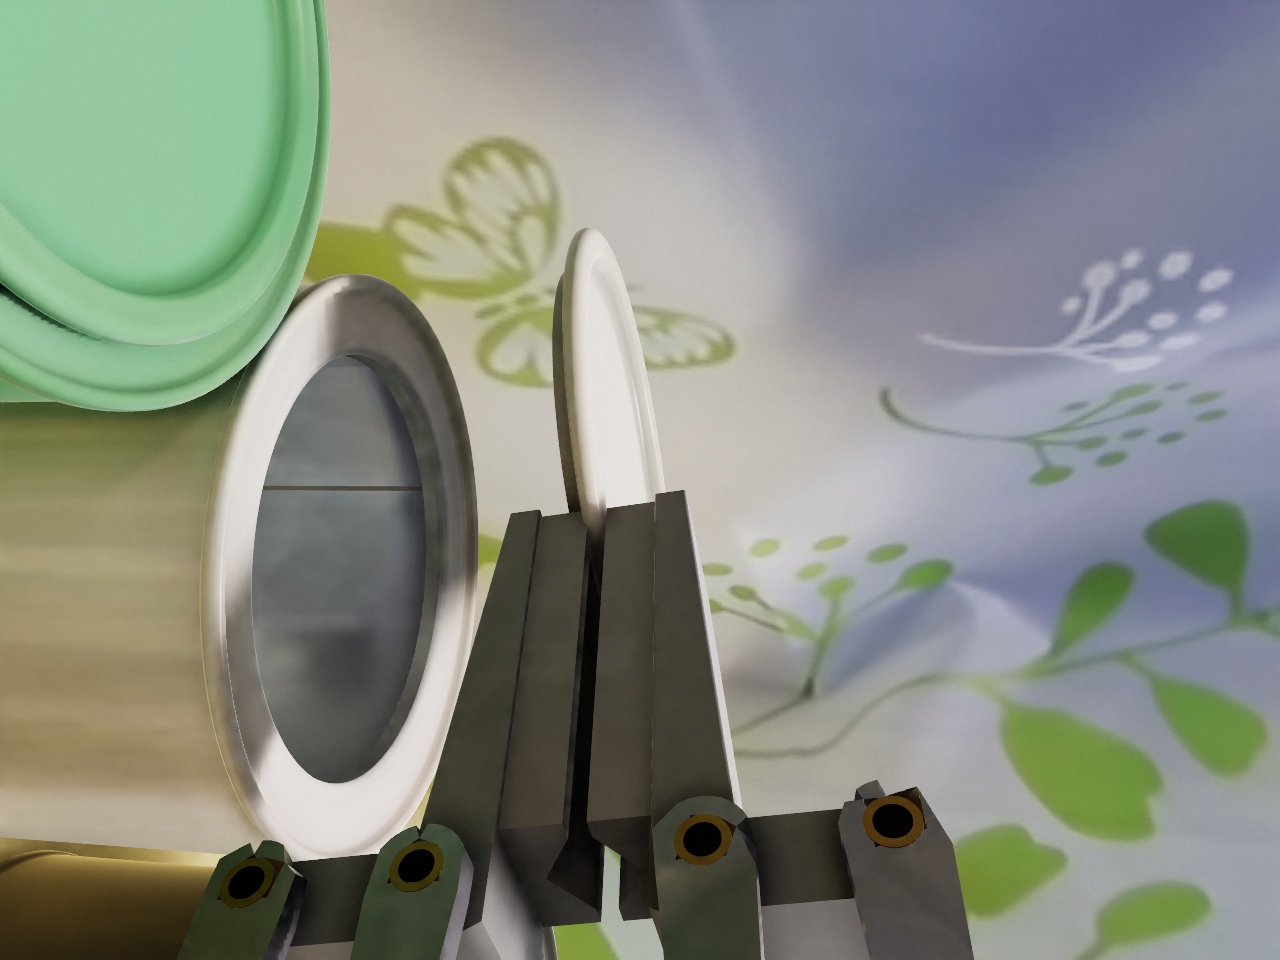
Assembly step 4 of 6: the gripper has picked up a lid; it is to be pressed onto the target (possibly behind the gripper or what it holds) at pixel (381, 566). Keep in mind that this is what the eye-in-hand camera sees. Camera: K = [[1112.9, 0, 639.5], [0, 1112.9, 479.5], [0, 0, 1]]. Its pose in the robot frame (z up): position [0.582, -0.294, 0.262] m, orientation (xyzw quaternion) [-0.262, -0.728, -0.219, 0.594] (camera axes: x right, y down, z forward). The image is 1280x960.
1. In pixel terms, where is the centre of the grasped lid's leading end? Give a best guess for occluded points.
(601, 466)

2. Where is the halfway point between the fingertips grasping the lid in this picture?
(611, 569)

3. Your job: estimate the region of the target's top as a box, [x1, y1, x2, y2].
[218, 272, 479, 869]

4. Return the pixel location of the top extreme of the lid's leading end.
(576, 272)

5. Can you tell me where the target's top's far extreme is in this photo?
(480, 556)

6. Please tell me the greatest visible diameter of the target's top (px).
597

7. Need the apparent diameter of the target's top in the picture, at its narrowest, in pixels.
259

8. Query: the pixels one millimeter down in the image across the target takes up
5.6

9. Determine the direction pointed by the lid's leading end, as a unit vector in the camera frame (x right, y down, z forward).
[-0.98, 0.14, 0.14]

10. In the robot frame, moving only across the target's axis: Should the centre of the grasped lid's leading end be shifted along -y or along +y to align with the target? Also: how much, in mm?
2.6 mm +y

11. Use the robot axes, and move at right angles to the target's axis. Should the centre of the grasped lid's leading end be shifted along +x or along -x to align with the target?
+x

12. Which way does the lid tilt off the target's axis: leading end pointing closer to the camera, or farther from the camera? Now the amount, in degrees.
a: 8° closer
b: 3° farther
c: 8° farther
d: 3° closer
d

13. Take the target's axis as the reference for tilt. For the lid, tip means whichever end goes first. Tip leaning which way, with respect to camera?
Toward the camera.

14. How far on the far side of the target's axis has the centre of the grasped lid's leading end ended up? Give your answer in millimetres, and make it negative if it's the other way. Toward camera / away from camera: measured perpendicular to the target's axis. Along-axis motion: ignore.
17.3

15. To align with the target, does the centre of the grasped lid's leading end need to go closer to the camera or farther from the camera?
closer

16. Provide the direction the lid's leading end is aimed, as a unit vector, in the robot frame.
[0.14, 0.07, -0.99]

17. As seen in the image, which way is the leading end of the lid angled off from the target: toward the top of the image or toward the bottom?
bottom

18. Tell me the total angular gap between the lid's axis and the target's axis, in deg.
9
